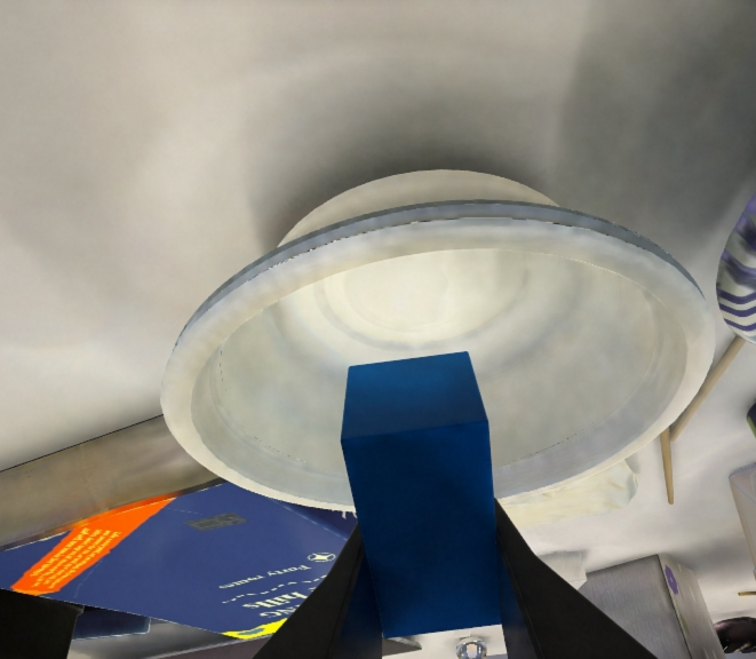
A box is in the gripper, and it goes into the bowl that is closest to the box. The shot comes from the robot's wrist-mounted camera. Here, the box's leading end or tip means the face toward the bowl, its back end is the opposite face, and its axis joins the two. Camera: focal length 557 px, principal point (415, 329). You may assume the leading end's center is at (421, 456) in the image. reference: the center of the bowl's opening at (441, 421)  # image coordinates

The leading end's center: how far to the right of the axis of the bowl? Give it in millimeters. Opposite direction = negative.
-6.5

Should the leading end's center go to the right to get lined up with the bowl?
yes

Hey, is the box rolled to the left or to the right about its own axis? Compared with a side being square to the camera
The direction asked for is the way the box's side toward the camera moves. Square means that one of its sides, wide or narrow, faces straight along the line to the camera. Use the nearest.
left

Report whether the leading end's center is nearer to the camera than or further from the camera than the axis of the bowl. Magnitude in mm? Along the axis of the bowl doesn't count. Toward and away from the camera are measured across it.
nearer, 11.7 mm

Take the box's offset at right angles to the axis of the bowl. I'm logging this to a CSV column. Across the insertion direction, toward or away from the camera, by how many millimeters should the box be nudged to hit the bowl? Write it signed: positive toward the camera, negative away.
-11.7

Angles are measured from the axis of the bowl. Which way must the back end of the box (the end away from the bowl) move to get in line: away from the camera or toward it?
Away from the camera
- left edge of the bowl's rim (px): (207, 449)
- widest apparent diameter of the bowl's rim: 497 px
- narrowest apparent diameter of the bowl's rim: 253 px
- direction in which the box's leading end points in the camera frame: [-0.05, -0.44, 0.90]
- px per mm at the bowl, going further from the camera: 1.6
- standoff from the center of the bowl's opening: 15.8 mm
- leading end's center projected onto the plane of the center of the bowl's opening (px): (416, 404)
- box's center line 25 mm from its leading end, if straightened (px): (432, 554)
